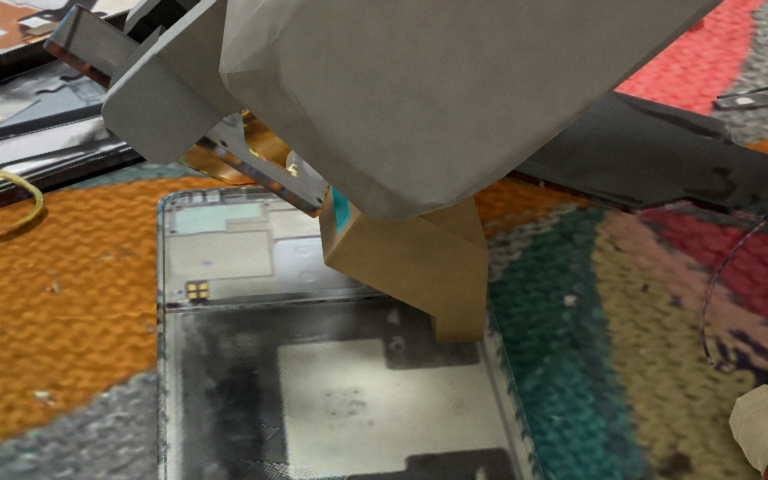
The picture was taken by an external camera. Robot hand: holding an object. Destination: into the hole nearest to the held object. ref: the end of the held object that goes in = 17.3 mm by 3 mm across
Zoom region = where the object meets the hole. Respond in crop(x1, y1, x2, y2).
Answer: crop(170, 80, 370, 280)
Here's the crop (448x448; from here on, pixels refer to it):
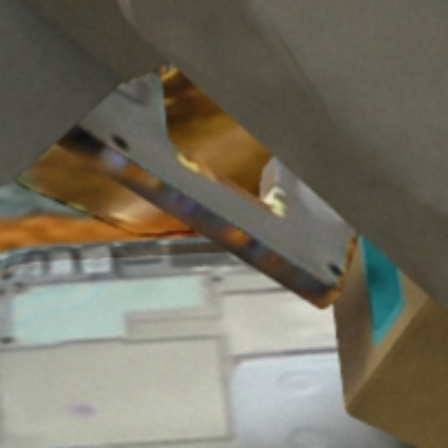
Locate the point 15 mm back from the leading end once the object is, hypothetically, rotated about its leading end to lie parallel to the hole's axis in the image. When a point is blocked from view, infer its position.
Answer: [215, 199]
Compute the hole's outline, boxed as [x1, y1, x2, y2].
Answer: [361, 195, 401, 334]
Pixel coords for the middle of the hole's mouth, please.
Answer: [380, 263]
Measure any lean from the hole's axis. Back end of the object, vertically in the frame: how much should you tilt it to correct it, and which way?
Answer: 7°, down
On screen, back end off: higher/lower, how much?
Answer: Higher, 7°
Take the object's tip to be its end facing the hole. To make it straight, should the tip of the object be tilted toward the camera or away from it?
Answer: The tip should be tilted 3° away from the camera.
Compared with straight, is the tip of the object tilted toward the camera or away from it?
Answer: The tip is tilted 3° toward the camera.
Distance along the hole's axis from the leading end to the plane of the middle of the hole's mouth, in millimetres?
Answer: 3.4 mm
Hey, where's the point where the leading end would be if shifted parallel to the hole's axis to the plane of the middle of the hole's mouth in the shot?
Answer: [382, 280]
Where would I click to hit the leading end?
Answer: [352, 266]
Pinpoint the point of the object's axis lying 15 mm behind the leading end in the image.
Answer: [223, 181]
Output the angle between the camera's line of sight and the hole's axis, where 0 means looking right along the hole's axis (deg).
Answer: 70
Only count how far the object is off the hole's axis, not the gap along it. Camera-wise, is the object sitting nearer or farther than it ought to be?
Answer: nearer
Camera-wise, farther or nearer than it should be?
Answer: Nearer
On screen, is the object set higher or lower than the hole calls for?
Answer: lower
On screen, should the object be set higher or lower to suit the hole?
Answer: higher
